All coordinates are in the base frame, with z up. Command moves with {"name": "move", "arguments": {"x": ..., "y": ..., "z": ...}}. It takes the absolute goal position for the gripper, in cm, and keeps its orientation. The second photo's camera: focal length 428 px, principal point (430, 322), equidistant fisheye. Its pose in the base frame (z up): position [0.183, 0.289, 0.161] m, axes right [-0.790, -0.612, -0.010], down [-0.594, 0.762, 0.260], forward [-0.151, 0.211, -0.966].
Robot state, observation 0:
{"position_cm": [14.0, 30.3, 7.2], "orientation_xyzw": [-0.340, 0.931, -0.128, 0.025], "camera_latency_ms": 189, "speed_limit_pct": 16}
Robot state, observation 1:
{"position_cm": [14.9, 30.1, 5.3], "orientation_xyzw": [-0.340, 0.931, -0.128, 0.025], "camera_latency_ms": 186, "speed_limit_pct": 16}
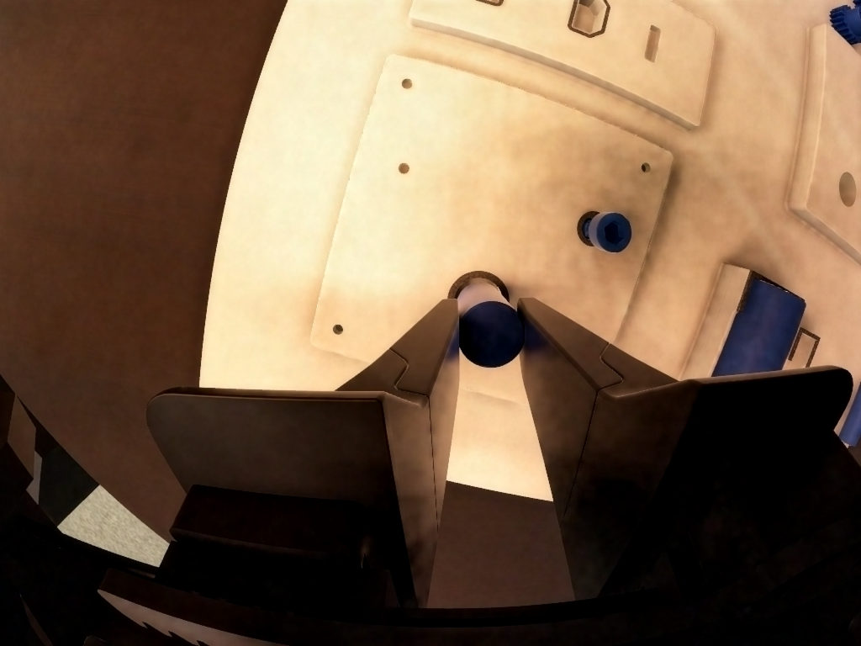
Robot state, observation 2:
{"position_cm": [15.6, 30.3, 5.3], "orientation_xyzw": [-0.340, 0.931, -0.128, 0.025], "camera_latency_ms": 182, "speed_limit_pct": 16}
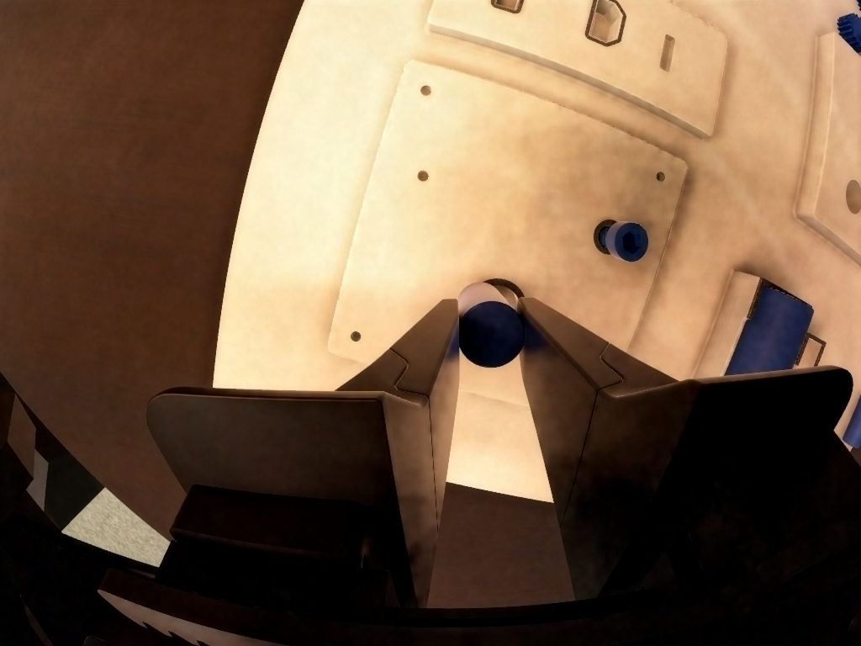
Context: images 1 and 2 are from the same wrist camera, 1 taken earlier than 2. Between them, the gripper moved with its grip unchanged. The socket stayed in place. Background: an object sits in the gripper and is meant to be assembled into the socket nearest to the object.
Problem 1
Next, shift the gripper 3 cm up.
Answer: {"name": "move", "arguments": {"x": 15.6, "y": 30.3, "z": 8.3}}

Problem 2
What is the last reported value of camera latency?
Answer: 182 ms

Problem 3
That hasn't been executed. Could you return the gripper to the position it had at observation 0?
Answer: {"name": "move", "arguments": {"x": 14.0, "y": 30.3, "z": 7.2}}
